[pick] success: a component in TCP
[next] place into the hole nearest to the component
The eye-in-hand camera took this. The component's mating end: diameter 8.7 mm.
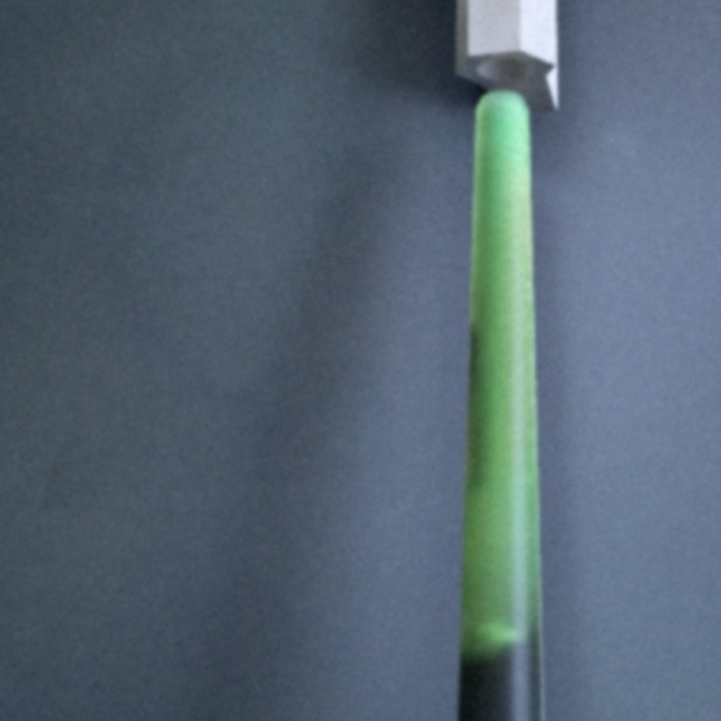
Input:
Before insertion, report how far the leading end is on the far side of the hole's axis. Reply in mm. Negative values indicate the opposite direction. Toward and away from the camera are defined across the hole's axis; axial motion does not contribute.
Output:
-3.2

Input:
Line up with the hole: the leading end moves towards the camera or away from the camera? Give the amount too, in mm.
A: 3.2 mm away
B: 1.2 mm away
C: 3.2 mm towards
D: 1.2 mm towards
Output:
A

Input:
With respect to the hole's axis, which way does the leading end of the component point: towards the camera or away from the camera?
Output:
away

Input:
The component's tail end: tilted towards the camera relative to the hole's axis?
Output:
yes

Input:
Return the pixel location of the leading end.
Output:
[502, 98]

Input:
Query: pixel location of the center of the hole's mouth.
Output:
[506, 70]

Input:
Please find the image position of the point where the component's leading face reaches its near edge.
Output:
[502, 85]

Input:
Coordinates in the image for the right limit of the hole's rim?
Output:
[535, 70]

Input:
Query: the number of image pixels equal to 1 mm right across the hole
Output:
6.3

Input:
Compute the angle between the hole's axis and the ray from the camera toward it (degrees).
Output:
68

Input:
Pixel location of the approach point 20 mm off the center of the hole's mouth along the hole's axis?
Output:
[506, 190]

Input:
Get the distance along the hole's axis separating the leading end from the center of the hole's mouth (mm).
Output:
6.1

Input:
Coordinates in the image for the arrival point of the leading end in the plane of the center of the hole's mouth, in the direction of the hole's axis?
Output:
[502, 62]

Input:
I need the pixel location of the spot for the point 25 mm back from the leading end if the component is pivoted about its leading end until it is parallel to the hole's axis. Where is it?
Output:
[503, 257]

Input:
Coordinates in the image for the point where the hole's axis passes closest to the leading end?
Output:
[506, 105]

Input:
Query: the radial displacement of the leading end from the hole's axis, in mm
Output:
3.2
